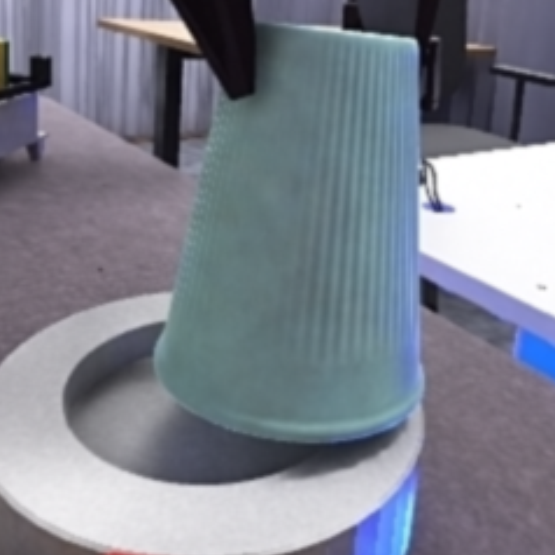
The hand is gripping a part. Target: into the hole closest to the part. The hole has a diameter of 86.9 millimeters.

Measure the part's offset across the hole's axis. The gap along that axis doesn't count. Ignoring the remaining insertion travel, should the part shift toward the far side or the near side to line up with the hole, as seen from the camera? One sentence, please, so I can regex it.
It should shift toward the near side.
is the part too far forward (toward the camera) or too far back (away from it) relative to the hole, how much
too far back, 4 mm
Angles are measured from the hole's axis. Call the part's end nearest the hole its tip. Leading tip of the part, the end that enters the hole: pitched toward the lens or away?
Toward the lens
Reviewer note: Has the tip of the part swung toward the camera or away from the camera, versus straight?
The tip has swung 4° toward the camera.
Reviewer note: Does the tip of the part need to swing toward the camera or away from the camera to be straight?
The tip needs to swing 4° away from the camera.
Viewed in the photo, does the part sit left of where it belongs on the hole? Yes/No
No
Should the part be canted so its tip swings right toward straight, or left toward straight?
Right
